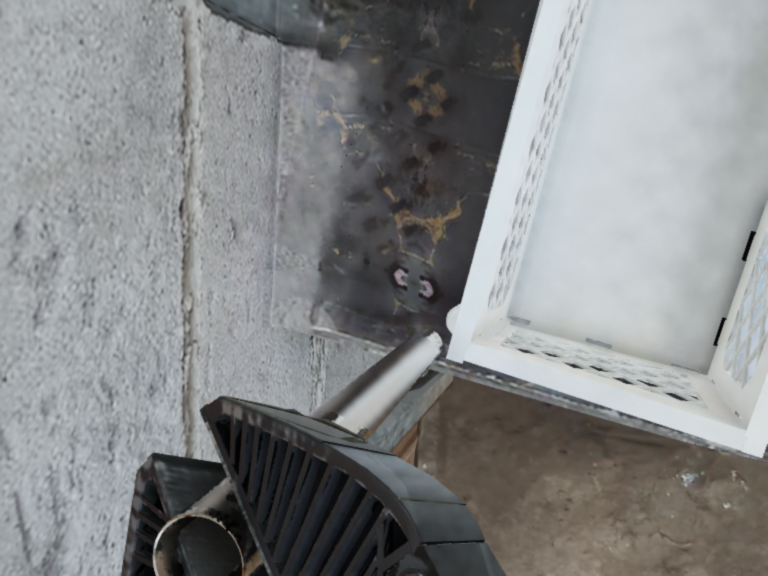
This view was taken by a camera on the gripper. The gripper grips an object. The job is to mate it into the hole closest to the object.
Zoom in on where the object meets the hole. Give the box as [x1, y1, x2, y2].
[380, 250, 530, 400]
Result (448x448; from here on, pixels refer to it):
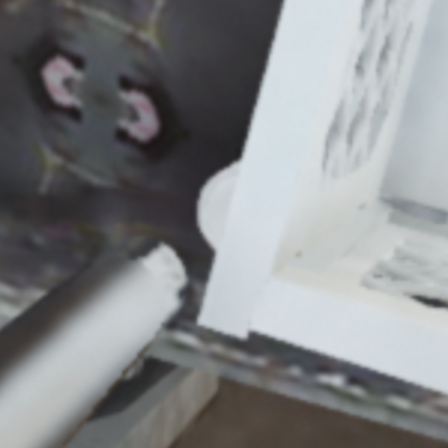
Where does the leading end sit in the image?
(138, 283)
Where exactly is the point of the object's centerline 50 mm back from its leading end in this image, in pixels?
(83, 336)
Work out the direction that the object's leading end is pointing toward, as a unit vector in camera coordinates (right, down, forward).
[0.21, -0.06, 0.98]
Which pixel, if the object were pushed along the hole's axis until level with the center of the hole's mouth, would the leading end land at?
(256, 204)
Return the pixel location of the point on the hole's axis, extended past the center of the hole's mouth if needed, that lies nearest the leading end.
(122, 295)
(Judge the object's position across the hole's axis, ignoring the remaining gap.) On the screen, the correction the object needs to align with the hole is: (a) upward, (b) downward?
(b) downward
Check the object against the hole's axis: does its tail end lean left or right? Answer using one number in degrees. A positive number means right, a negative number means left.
5
